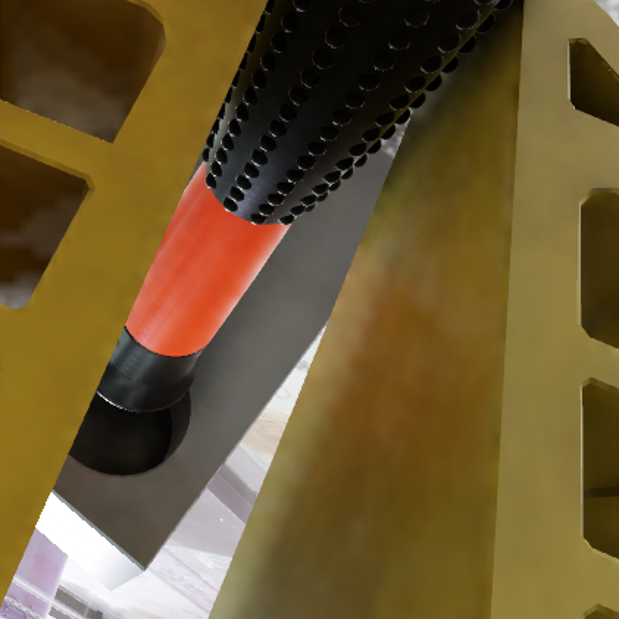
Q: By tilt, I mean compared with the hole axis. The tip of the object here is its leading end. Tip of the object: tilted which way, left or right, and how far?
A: 2° to the left
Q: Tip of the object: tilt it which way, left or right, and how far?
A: 2° to the right
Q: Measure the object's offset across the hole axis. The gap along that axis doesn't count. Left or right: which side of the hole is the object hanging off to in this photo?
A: right
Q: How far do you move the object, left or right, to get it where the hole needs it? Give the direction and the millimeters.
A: 2 mm left
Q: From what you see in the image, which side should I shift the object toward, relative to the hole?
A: The left
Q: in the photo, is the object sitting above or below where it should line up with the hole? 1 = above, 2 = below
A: 1
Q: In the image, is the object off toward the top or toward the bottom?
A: Top
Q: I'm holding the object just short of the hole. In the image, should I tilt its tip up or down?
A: Up
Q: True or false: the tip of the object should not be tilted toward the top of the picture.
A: False
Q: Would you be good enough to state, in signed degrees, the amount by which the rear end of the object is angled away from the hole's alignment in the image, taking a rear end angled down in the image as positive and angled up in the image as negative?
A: -2°
